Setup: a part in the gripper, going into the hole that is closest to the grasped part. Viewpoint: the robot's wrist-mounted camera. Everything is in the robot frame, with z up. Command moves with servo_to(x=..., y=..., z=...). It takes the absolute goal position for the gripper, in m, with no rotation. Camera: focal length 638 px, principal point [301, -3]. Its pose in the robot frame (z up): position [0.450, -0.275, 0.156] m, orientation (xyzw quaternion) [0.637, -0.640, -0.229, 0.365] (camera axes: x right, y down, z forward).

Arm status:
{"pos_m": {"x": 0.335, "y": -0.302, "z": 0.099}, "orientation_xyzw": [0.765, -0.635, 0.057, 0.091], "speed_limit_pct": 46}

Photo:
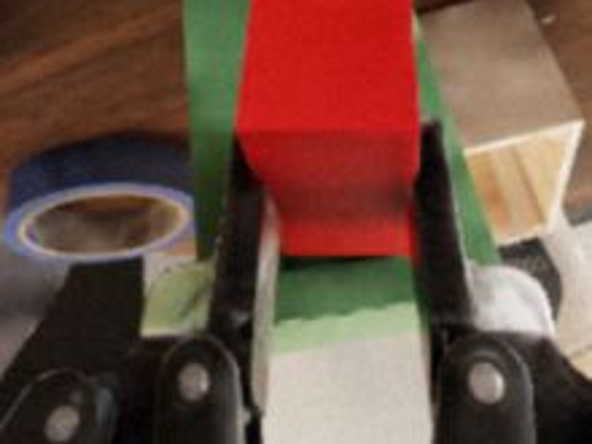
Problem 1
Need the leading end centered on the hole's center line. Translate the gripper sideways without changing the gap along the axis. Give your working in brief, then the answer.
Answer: Now at {"x": 0.335, "y": -0.302, "z": 0.099}
Move by {"x": 0.000, "y": 0.000, "z": -0.004}
x: 0.335 + 0.000 = 0.335
y: -0.302 + 0.000 = -0.302
z: 0.099 - 0.004 = 0.095
Answer: servo_to(x=0.335, y=-0.302, z=0.095)
